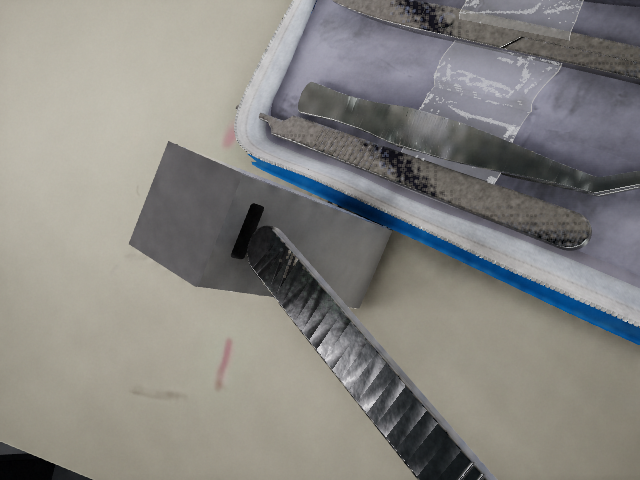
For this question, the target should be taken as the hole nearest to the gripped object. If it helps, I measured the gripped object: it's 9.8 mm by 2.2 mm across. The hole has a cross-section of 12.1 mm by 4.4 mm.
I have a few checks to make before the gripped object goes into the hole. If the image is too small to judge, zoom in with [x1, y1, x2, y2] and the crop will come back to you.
[180, 150, 410, 380]
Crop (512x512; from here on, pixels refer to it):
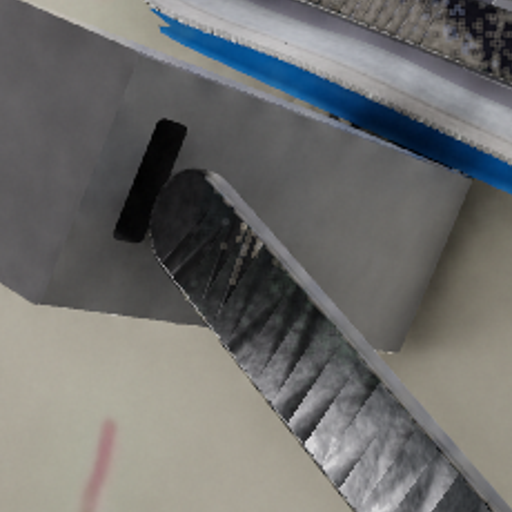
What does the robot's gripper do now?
Swing the gripped object's back end 16° toward the top of the picture and 5° away from the viewer, pivoting on its leading end. Roll it 3° clockwise, as seen from its back end. Then push it straight in.
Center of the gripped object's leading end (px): (166, 191)
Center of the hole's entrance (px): (150, 181)
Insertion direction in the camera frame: [-0.74, -0.35, 0.58]
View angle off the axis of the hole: 48°
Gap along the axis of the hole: 2.2 mm
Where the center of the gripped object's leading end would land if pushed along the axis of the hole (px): (150, 183)
